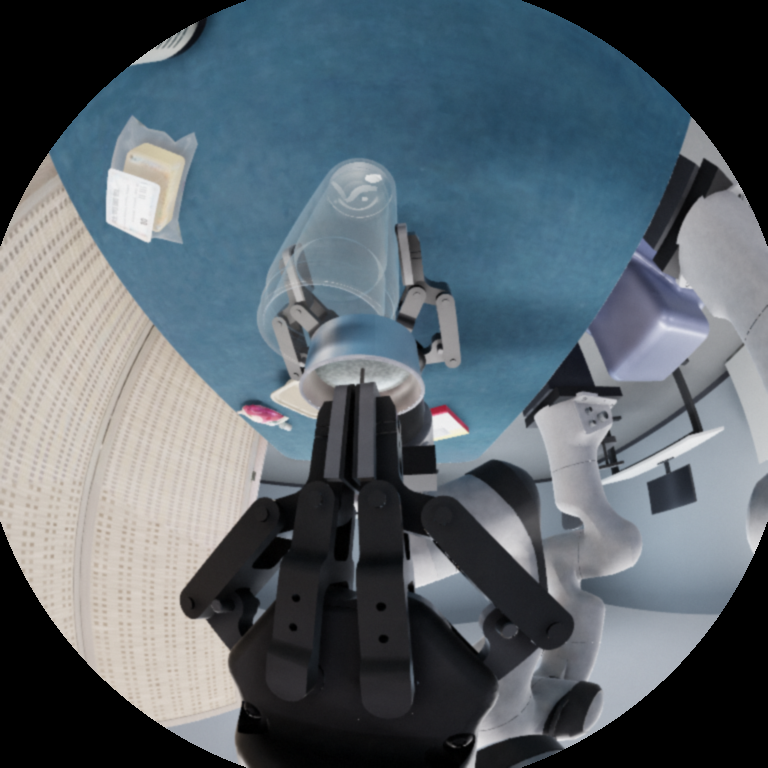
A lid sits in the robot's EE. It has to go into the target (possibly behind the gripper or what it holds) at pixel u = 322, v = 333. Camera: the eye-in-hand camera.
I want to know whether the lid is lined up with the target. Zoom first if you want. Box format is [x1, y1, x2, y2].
[260, 200, 610, 550]
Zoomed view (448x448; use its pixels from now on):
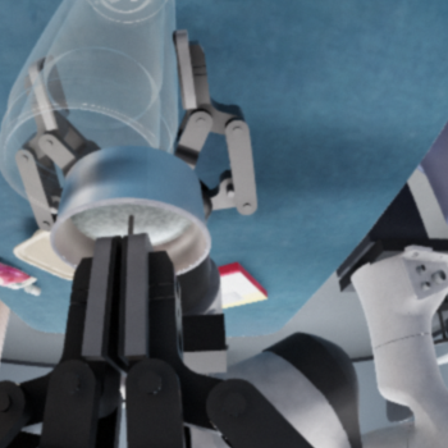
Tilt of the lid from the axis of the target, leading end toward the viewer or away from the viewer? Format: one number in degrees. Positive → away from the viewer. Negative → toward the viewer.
1
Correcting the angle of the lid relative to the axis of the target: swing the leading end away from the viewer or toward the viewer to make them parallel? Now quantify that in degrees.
1 degree toward
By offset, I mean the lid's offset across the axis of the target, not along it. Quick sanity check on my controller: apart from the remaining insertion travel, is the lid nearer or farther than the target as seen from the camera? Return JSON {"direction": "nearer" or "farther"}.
{"direction": "farther"}
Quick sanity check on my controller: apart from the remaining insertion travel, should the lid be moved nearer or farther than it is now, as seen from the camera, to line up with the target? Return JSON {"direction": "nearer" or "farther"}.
{"direction": "nearer"}
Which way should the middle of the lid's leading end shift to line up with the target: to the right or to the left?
left
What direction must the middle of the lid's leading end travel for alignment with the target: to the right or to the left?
left
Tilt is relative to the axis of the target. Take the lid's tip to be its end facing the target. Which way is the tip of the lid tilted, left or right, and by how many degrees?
Left, 2 degrees
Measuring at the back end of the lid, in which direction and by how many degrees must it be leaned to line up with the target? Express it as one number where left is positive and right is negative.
+2°
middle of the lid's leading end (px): x=132, y=193
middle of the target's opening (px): x=80, y=170
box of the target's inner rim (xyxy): [5, 111, 158, 213]
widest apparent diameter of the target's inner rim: 155 px
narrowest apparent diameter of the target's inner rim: 102 px
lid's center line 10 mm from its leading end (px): x=131, y=217
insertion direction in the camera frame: [0.02, -0.86, 0.51]
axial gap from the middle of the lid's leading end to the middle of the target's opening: 4.9 mm
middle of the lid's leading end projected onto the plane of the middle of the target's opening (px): x=133, y=183
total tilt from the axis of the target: 2 degrees
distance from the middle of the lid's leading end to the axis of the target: 19.2 mm
